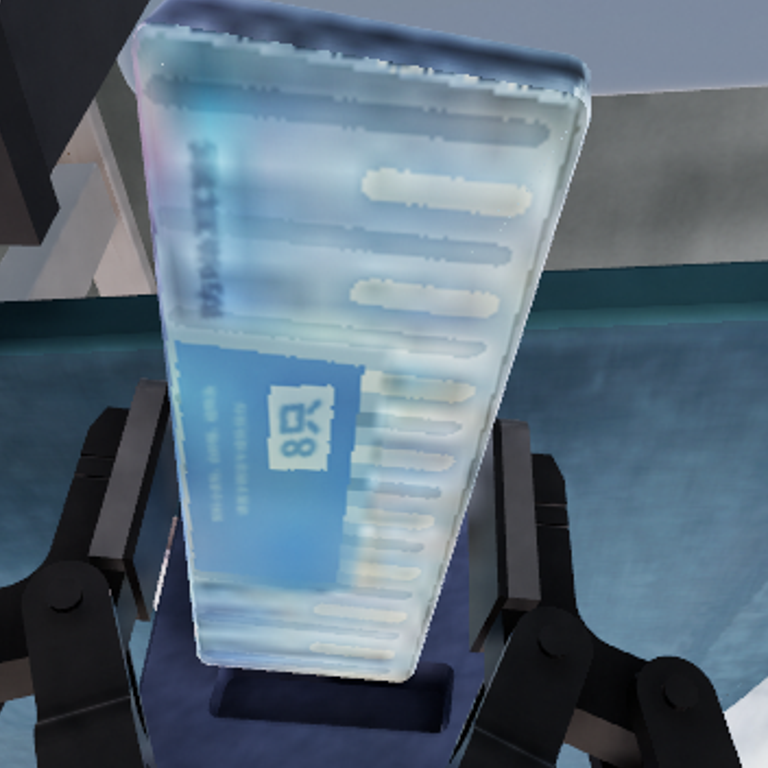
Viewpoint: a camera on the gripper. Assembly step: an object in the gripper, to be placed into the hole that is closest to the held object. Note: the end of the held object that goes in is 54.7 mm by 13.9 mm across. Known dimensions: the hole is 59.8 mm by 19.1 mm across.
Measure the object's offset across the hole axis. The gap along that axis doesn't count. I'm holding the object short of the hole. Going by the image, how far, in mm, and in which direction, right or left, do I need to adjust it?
7 mm, right
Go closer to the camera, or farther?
Closer.
